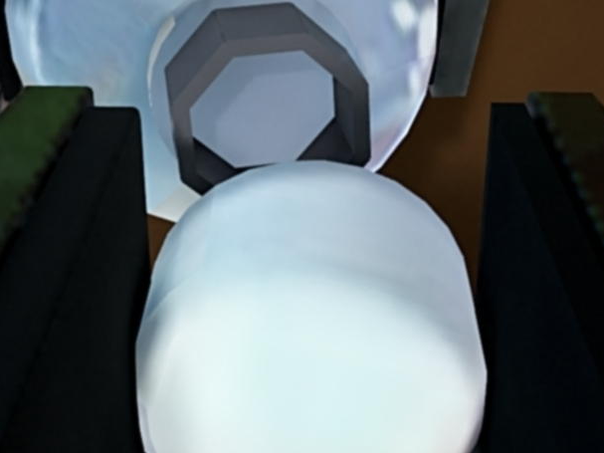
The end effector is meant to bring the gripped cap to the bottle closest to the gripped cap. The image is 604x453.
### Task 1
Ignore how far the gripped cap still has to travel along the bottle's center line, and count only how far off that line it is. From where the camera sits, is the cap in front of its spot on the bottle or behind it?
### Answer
behind
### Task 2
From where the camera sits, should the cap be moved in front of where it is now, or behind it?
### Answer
in front
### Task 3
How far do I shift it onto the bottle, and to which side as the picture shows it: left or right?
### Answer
1.9 mm to the right
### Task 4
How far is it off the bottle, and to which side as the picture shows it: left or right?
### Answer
1.9 mm to the left
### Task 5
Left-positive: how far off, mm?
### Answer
1.9 mm
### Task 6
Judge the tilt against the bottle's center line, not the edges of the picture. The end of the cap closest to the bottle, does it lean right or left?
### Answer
It leans right.
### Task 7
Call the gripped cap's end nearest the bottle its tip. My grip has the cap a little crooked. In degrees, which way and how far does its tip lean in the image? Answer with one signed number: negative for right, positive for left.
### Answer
-11°
